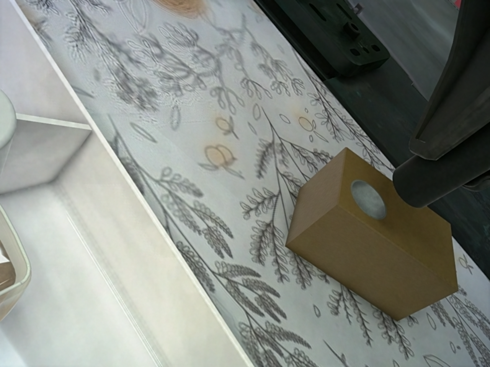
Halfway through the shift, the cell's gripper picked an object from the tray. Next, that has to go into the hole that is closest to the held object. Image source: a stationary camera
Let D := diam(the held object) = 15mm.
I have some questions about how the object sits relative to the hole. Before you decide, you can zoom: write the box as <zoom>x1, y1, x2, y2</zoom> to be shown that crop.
<zoom>280, 80, 480, 280</zoom>
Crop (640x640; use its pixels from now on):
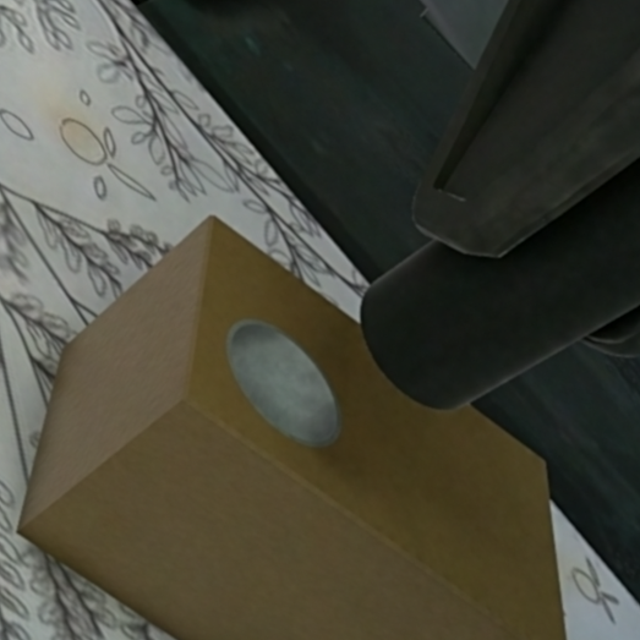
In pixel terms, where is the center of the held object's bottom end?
(418,343)
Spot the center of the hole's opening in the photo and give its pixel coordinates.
(284,381)
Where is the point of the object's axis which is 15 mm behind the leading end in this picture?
(532,270)
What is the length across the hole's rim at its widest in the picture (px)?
142
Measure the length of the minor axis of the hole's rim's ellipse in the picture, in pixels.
70
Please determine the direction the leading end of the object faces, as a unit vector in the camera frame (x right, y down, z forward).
[-0.43, 0.46, 0.78]
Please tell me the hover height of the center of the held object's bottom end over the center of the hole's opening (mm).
18.7
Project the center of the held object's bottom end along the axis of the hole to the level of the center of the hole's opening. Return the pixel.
(286,439)
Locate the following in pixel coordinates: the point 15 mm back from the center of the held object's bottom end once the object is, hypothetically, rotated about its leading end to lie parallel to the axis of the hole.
(539,255)
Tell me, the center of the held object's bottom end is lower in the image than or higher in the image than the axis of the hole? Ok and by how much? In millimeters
5.1 mm lower
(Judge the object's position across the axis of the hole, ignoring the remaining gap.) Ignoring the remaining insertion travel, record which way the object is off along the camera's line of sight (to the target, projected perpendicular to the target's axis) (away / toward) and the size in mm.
Toward, 7.3 mm
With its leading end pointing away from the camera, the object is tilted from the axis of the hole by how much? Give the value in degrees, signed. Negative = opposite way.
12
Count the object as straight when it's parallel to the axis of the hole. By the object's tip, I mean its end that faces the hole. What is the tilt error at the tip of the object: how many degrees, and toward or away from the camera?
12° away from the camera
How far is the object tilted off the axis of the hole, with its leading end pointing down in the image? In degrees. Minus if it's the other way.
-3
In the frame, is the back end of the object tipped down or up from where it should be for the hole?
down
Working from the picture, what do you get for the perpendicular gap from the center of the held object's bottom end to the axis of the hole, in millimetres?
9.0
